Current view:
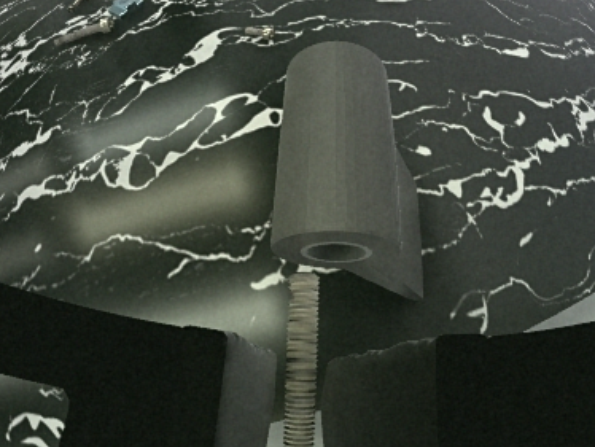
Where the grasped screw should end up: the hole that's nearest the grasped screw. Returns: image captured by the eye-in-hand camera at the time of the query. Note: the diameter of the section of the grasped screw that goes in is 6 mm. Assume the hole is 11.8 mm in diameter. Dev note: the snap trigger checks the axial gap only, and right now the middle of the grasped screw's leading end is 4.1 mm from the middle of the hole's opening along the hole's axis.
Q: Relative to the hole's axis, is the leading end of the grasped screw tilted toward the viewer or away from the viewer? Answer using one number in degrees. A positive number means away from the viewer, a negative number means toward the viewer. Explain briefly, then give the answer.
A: Leading end at (304, 274)
30 mm back along its center line: (299, 428)
If it were straight, that would be at (296, 427)
The difference has a component of 1.0 px toward the viewer
At about 1.14 px/mm, that's 1.0 / 1.14 = 0.9 mm
Its rear end leans asin(0.9 / 30) = 2° that way, so its leading end points away from the viewer
=> 2
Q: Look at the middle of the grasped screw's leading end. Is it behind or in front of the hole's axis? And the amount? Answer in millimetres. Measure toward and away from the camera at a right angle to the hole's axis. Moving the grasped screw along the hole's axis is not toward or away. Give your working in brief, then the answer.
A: Leading end at (304, 274), hole at (336, 253)
Gap along the axis ≈ 4.1 mm
Pushed straight in, it lands at (305, 254)
Its miss has a component of 2.7 px away from the viewer
Scale that way ≈ 1.42 px/mm
Offset = 2.7 / 1.42 = 1.9 mm
=> 1.9 mm behind
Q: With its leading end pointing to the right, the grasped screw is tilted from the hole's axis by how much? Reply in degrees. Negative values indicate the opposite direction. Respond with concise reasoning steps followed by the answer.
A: Leading end at (304, 274)
30 mm back along its center line: (299, 428)
If it were straight, that would be at (296, 427)
The difference has a component of 2.8 px to the right
At about 5.32 px/mm, that's 2.8 / 5.32 = 0.5 mm
Its rear end leans asin(0.5 / 30) = 1° that way, so its leading end points to the left
=> -1
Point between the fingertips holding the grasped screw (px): (301, 364)
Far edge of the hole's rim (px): (334, 261)
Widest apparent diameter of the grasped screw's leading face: 30 px
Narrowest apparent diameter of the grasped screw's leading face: 8 px
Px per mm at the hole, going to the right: 5.1
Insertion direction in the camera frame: [0.05, -0.96, 0.28]
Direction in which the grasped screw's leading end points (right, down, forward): [0.03, -0.95, 0.31]
